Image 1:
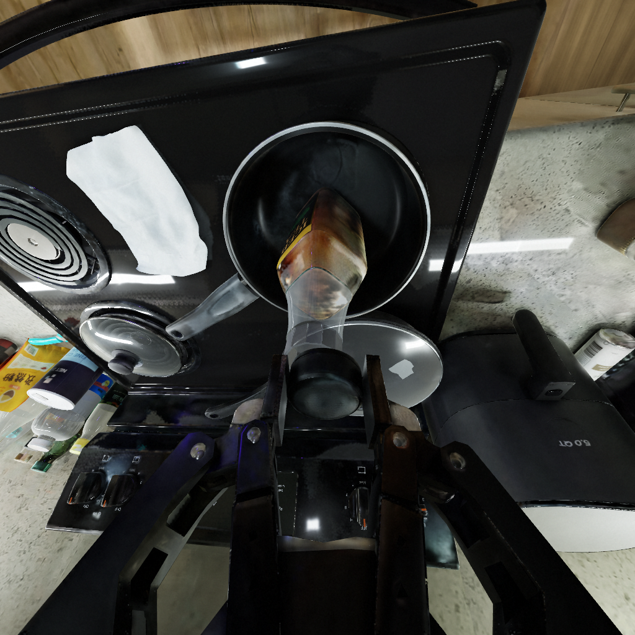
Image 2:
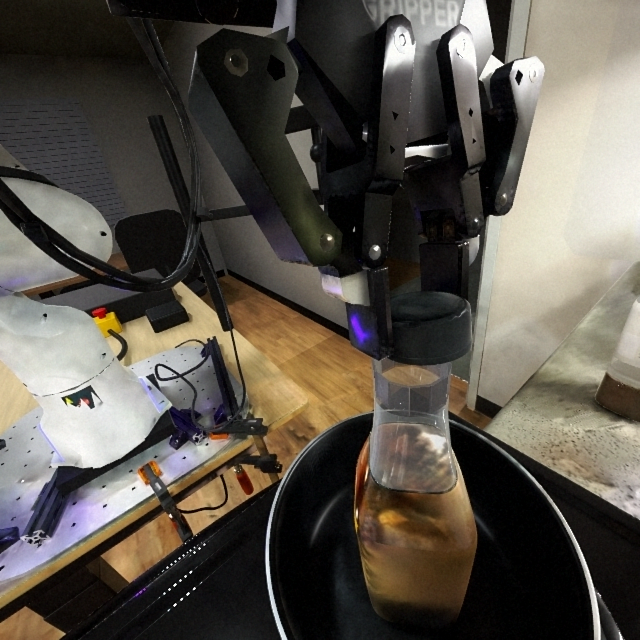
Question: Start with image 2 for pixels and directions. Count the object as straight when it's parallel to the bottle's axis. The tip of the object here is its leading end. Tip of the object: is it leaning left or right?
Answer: Right.
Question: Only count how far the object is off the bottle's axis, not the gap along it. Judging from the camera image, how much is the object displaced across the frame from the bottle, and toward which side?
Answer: 5 mm toward the right
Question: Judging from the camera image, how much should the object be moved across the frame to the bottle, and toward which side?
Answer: 5 mm toward the left
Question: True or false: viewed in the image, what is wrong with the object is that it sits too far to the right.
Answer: True
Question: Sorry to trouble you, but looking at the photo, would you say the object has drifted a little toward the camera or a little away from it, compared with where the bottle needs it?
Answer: away
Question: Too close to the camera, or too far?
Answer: Too far.
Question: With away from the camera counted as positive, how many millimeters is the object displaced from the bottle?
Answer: 6 mm
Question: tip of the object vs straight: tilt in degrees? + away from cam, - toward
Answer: -6°
